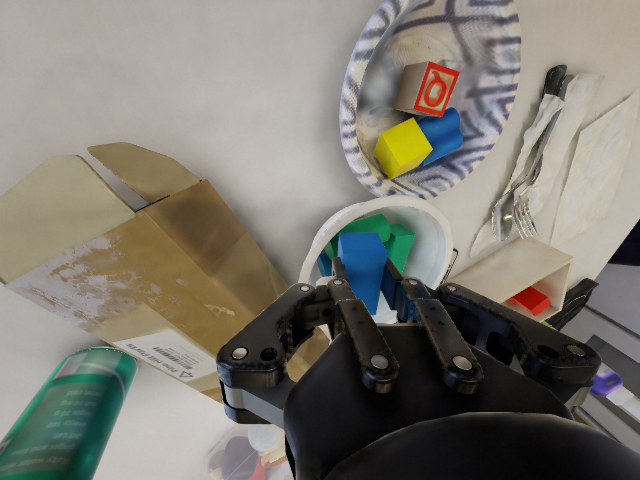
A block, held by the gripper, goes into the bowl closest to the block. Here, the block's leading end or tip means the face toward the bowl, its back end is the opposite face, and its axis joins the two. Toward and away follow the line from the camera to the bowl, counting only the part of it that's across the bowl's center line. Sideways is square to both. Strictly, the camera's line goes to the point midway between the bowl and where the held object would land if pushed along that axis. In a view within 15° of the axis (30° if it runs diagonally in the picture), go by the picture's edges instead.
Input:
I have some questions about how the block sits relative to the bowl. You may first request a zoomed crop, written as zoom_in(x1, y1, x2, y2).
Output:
zoom_in(190, 40, 550, 400)
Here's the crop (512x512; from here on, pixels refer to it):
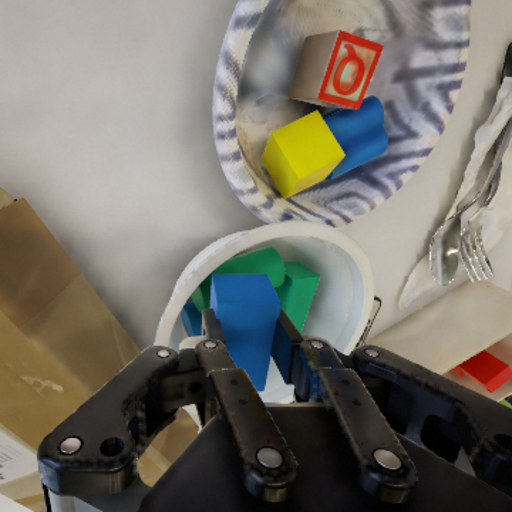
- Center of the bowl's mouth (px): (269, 336)
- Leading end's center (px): (234, 317)
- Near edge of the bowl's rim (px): (218, 264)
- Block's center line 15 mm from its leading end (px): (238, 334)
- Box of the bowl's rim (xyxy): [168, 236, 363, 410]
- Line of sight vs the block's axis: 38°
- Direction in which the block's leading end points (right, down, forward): [-0.02, -0.51, 0.86]
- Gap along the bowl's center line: 4.0 mm
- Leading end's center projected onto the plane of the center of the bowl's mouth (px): (231, 314)
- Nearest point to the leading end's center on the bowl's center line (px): (272, 340)
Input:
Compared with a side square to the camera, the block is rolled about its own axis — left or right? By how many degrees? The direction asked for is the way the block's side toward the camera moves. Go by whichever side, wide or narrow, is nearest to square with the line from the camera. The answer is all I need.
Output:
17° right
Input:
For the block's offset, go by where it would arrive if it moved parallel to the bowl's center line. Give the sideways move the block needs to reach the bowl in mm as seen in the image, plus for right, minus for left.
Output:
+10.7 mm
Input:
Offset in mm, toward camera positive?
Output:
35.3 mm
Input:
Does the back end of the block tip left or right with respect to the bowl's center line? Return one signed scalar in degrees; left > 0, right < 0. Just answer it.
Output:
12
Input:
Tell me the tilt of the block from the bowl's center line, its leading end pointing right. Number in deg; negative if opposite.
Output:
12
